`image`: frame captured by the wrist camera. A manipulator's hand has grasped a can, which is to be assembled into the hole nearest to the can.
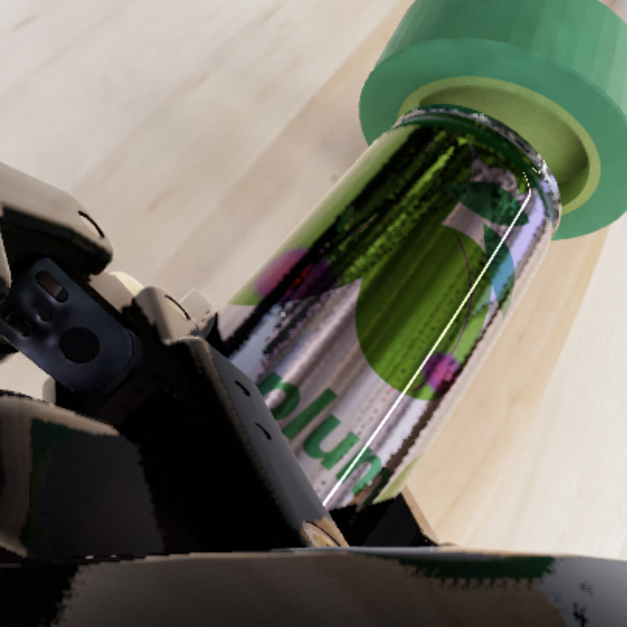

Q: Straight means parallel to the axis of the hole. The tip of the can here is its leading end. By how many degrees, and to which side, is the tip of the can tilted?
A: 10.7° to the right
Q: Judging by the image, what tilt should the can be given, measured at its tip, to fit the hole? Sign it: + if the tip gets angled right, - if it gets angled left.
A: -10.7°
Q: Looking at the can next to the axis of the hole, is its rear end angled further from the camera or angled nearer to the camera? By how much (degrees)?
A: 5.3° nearer
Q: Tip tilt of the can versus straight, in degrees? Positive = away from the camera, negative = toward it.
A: +5.3°
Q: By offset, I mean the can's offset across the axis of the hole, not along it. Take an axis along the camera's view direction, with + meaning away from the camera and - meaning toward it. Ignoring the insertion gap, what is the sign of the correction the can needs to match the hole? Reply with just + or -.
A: +
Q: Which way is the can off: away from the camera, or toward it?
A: toward
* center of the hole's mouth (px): (495, 155)
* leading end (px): (471, 183)
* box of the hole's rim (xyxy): [406, 85, 589, 213]
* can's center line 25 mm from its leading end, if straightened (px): (440, 260)
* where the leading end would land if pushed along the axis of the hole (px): (487, 141)
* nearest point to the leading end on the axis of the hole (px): (480, 197)
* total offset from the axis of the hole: 6.0 mm
